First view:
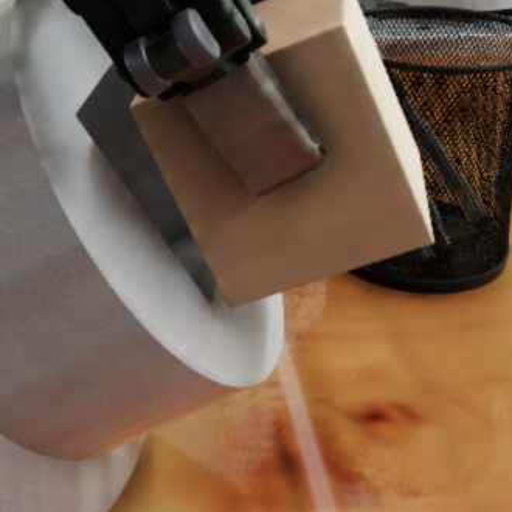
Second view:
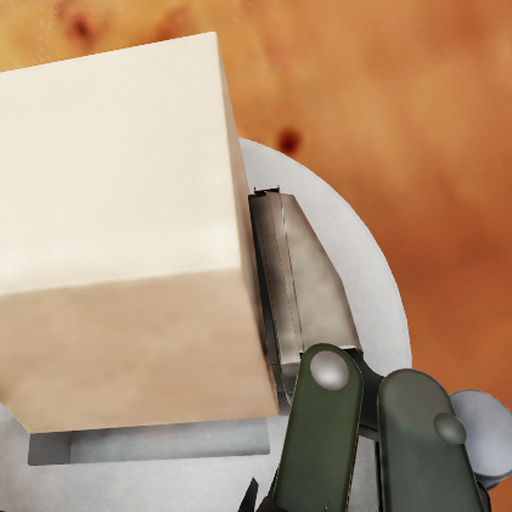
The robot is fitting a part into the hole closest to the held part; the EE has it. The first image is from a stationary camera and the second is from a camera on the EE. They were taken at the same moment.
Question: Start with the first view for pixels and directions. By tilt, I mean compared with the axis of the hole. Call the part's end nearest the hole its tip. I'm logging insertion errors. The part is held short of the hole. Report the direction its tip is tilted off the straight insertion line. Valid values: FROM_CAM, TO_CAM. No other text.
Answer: TO_CAM
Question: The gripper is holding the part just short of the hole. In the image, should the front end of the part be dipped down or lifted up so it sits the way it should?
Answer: down
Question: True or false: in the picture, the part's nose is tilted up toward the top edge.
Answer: True
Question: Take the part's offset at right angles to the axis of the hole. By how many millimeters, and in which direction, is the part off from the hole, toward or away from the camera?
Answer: 3.6 mm toward the camera
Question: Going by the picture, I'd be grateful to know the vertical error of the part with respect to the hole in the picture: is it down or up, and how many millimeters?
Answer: Down, 4.1 mm
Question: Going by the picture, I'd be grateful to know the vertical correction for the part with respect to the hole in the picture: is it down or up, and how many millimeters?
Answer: Up, 4.1 mm
